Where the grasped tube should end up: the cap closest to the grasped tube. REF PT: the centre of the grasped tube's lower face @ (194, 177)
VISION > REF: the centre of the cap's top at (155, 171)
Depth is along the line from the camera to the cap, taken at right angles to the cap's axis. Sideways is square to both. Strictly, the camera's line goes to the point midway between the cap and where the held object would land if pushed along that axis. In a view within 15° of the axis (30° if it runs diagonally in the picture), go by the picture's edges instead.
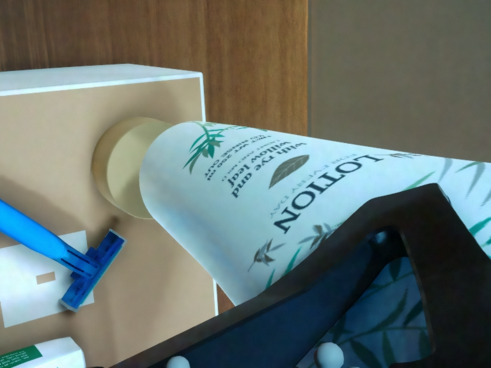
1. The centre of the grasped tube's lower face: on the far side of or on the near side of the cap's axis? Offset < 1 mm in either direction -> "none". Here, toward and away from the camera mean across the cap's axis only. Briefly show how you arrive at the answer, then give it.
Leading end at (194, 177), cap at (155, 171)
Gap along the axis ≈ 33.3 mm
Pushed straight on, it lands at (161, 164)
Its miss has a component of 3.7 px to the far side
Scale that way ≈ 1.93 px/mm
Offset = 3.7 / 1.93 = 1.9 mm
So: far side
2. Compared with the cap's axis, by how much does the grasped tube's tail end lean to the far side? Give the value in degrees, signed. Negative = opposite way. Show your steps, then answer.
Leading end at (194, 177)
50 mm back along its center line: (240, 195)
If it were straight, that would be at (258, 204)
The difference has a component of 18.9 px to the near side
At about 2.32 px/mm, that's 18.9 / 2.32 = 8.1 mm
Its tail end leans asin(8.1 / 50) = 9° that way, so its leading end points to the far side
So: -9
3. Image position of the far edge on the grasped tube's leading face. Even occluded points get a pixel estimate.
(241, 198)
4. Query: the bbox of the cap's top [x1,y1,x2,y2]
[106, 121, 199, 219]
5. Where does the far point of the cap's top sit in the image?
(195, 188)
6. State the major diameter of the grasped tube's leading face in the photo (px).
113
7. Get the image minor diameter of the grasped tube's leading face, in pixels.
106
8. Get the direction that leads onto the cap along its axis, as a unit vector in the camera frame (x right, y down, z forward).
[-0.53, -0.20, 0.83]
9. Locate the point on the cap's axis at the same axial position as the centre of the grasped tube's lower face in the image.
(186, 185)
